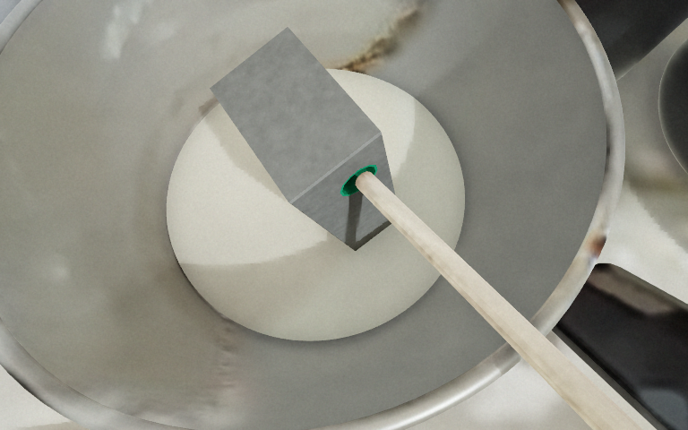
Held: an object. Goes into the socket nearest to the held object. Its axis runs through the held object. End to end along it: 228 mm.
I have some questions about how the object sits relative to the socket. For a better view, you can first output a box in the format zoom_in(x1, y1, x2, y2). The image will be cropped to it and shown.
zoom_in(310, 120, 450, 260)
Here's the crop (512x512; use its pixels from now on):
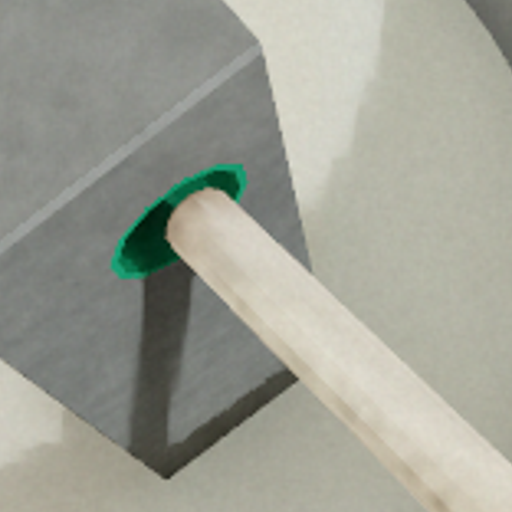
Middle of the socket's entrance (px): (179, 223)
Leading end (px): (192, 215)
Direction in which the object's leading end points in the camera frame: [-0.55, -0.63, 0.54]
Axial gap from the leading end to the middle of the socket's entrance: 2 mm
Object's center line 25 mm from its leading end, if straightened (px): (428, 505)
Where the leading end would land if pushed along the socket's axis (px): (178, 198)
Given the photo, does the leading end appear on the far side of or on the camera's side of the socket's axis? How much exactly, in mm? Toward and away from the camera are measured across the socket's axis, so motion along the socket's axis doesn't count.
Camera's side, 4 mm
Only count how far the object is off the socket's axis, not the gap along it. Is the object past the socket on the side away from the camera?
No
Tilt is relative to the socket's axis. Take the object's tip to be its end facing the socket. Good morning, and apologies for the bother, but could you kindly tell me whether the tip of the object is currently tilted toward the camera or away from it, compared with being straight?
Away
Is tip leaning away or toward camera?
away
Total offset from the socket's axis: 4 mm
